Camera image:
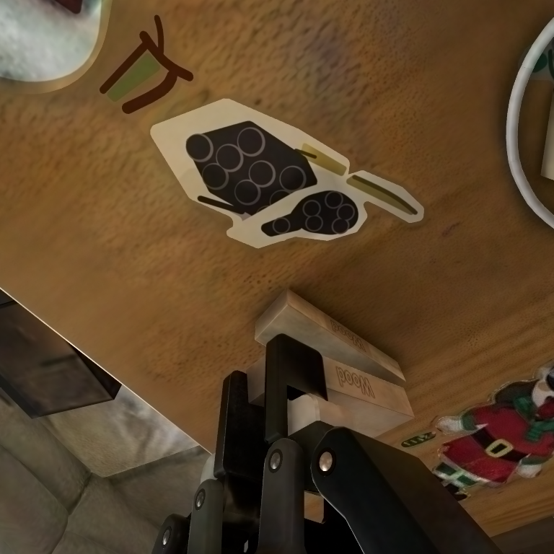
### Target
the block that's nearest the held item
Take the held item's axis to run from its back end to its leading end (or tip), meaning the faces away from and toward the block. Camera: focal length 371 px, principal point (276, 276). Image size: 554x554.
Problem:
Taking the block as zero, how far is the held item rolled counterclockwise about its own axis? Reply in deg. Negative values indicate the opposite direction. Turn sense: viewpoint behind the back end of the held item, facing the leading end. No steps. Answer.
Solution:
-1
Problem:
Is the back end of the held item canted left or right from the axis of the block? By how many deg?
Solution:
Right, 2°
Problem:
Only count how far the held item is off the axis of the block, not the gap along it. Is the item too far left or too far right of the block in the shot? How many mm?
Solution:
Left, 2.6 mm
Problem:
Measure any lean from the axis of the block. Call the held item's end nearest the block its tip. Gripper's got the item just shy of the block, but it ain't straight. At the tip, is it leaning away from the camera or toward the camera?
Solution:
Toward
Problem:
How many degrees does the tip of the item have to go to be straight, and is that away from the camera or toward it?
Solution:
18°, away from the camera
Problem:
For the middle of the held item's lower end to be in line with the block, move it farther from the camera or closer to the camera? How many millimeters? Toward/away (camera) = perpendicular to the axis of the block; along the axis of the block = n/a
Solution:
Farther, 2.7 mm
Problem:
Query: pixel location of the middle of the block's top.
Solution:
(333, 361)
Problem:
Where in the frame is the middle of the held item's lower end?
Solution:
(330, 379)
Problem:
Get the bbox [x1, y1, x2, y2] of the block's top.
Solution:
[253, 303, 407, 410]
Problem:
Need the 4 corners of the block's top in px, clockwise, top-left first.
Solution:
(287, 303), (407, 381), (371, 410), (253, 340)
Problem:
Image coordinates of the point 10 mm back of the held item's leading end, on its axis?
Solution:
(335, 401)
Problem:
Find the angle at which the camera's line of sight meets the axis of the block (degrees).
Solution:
42°
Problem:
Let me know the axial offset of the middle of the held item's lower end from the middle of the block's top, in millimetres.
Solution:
13.9 mm
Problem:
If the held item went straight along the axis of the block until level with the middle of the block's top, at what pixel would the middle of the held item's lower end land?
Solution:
(326, 358)
